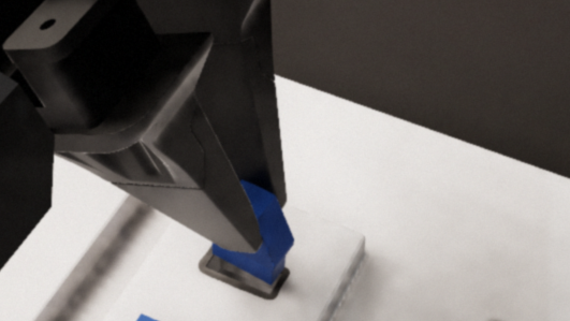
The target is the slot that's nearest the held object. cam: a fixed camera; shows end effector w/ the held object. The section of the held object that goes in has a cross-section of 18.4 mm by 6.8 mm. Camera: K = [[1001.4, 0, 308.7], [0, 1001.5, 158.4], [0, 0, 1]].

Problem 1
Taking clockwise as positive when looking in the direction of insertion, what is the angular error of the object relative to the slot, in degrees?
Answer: 5°

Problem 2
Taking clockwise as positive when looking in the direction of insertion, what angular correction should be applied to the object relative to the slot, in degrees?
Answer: -5°

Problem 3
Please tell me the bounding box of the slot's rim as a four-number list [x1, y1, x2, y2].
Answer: [204, 246, 283, 294]

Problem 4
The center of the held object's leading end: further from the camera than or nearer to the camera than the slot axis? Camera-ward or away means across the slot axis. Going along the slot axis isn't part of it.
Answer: further

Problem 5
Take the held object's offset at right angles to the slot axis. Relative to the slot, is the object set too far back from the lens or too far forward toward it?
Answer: Too far back from the lens, 1 mm.

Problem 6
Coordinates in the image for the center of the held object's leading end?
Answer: [248, 260]

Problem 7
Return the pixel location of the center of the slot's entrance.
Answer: [243, 269]

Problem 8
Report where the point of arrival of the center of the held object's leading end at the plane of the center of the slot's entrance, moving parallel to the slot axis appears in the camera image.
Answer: [248, 265]

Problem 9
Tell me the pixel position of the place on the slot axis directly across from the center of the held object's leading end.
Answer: [243, 264]

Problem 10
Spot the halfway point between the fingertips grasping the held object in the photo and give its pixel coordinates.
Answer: [255, 225]
